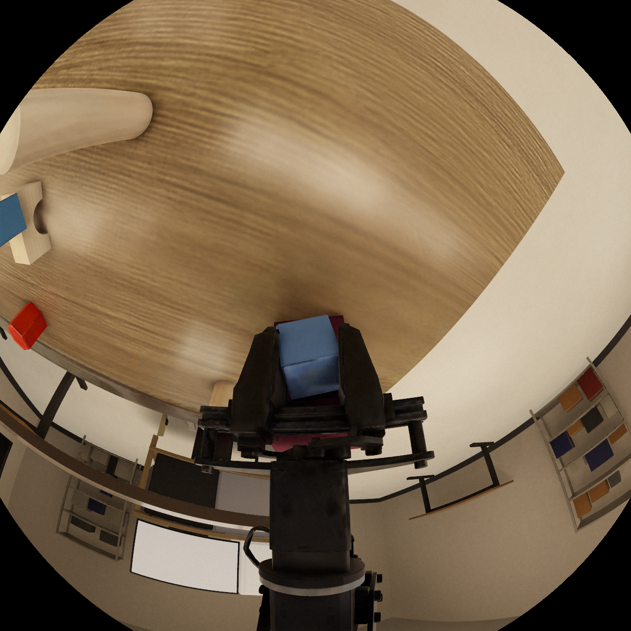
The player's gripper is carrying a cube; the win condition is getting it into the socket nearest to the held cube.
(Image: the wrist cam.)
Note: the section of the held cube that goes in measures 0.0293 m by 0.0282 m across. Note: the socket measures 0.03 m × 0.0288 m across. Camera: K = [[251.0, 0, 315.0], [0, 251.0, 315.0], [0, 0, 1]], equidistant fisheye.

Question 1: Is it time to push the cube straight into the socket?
Not yet. Turn the cube 9° clockwise, as seen from its rear end. Then slide it straight in.
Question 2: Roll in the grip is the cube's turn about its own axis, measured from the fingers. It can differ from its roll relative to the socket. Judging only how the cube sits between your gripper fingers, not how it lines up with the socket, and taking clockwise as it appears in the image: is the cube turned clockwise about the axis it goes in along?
No
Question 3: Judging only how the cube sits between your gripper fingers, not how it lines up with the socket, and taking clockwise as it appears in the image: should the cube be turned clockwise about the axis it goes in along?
Yes
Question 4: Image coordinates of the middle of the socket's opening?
x=312, y=378
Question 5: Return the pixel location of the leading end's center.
x=312, y=374
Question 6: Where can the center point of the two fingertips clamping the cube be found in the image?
x=309, y=339
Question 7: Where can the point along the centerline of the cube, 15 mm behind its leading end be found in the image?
x=309, y=357
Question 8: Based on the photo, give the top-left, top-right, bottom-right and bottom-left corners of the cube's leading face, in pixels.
x=285, y=360, x=330, y=350, x=343, y=389, x=291, y=400
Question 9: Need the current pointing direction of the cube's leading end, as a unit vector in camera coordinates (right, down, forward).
[0.10, 0.76, 0.64]
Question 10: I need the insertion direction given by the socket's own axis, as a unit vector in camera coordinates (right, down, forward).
[0.09, 0.77, 0.63]
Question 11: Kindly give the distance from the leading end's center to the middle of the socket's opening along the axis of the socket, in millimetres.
3.5
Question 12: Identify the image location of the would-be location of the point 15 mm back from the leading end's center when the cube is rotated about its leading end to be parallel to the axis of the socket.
x=309, y=357
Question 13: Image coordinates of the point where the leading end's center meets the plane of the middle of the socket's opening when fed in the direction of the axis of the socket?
x=313, y=378
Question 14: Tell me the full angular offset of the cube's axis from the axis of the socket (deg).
1
